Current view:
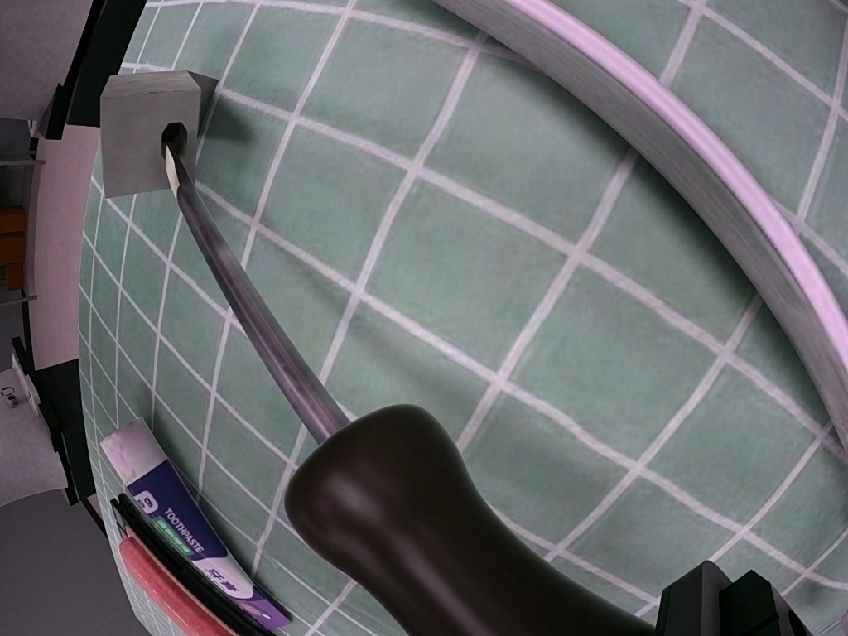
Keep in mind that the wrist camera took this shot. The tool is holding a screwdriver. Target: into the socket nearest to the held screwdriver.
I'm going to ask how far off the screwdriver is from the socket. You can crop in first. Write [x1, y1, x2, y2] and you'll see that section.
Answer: [90, 70, 220, 200]
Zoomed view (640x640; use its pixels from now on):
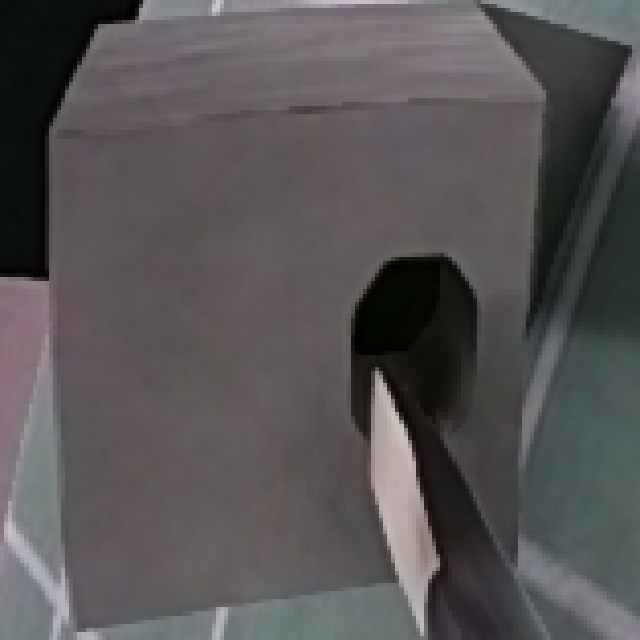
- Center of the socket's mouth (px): (413, 358)
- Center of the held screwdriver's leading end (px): (378, 422)
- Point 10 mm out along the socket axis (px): (428, 409)
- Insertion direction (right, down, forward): [-0.59, -0.64, 0.50]
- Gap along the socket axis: 2.9 mm
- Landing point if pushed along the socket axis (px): (375, 407)
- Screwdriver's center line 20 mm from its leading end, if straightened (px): (409, 545)
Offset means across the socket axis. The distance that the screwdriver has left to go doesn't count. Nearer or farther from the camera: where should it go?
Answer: nearer
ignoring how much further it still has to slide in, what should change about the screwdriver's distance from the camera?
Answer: make it closer
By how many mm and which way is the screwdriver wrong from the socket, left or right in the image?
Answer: 3.1 mm left
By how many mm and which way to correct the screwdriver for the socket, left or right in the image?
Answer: 3.1 mm right
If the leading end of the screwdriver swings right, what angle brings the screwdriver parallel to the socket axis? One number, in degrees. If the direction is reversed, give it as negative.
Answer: 4.7
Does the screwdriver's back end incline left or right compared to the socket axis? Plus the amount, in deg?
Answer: Right, 4.7°
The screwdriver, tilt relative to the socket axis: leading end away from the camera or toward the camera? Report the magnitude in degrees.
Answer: Toward, 4.5°
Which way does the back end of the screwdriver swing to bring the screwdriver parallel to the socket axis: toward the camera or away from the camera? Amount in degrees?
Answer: Toward, 4.5°
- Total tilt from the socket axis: 6.5°
